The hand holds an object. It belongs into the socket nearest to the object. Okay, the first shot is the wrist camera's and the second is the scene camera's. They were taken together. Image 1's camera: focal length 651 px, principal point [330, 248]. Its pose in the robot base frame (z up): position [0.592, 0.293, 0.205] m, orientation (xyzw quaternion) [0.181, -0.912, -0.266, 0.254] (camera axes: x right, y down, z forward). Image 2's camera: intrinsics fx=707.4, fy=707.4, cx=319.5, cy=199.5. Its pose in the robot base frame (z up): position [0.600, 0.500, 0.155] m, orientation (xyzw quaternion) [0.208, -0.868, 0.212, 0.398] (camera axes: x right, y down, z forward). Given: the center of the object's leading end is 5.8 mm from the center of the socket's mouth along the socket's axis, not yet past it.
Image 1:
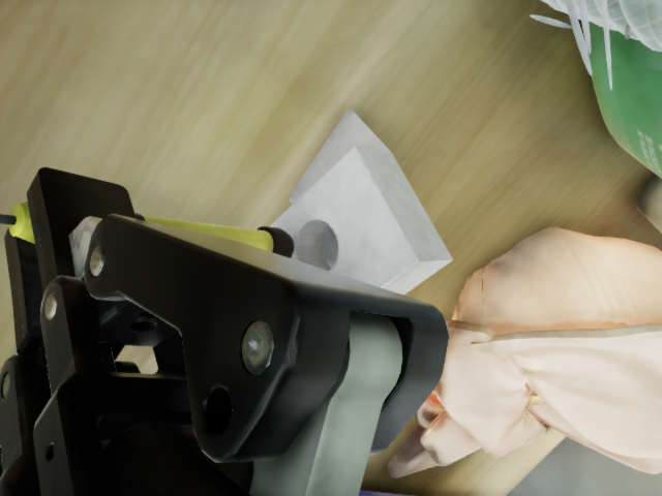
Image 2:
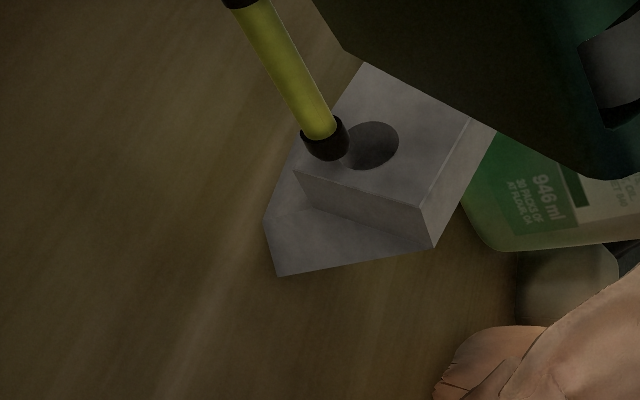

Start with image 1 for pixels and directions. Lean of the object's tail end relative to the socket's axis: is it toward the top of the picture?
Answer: yes
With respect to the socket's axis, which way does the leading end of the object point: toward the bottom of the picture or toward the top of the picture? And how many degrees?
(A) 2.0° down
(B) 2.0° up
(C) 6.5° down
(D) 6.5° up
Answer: C
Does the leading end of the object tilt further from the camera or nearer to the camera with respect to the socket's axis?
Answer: further
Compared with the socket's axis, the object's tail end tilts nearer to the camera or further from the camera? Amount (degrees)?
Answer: nearer, 2.2°
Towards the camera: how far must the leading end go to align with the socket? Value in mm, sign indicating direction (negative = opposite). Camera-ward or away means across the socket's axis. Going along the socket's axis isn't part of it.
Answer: +10
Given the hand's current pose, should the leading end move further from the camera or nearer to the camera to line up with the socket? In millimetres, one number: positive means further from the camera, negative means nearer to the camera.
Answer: -10
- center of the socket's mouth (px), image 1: [316, 247]
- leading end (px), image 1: [282, 247]
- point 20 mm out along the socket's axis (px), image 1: [273, 248]
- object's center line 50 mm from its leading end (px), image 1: [157, 227]
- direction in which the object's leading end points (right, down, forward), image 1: [0.60, 0.10, 0.79]
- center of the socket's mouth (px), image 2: [367, 145]
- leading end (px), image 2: [332, 149]
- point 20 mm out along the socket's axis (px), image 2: [348, 97]
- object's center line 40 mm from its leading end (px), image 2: [281, 31]
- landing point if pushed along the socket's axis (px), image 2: [338, 162]
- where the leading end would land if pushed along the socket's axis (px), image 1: [294, 247]
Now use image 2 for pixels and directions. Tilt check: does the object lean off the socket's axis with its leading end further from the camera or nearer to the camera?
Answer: nearer
